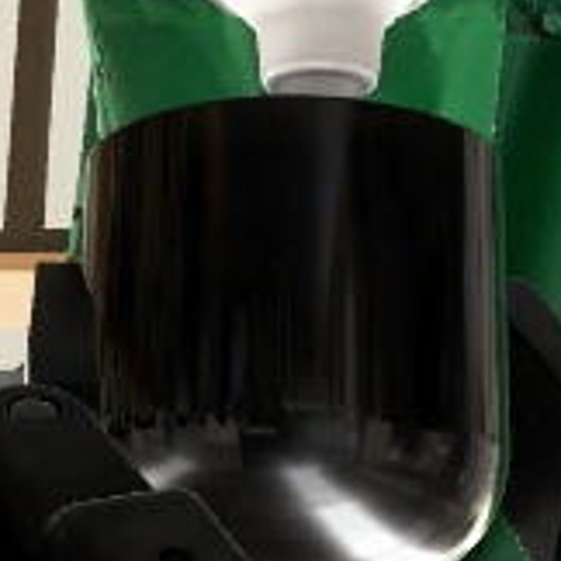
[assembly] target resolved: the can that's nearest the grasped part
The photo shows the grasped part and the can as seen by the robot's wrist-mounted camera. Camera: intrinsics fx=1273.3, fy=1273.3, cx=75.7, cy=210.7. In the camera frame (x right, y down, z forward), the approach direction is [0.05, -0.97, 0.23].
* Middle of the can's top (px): [319, 88]
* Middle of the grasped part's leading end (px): [288, 175]
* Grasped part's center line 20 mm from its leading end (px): [287, 323]
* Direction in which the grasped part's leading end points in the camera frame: [0.06, -0.95, 0.31]
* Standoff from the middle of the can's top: 13.2 mm
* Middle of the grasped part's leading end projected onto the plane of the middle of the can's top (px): [290, 79]

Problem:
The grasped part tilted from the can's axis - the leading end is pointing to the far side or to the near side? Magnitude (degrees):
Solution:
Far side, 4.9°

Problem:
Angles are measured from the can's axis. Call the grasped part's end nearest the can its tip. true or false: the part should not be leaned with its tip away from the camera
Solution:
true

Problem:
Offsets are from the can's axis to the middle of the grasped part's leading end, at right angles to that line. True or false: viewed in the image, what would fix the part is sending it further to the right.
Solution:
True

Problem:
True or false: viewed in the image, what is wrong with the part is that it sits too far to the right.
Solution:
False

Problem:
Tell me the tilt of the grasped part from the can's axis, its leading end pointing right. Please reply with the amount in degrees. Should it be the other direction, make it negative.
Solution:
-0.4

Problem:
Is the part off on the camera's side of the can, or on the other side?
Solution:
the camera's side

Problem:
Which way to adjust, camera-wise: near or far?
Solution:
Far.
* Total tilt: 4.9°
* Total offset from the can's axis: 5.2 mm
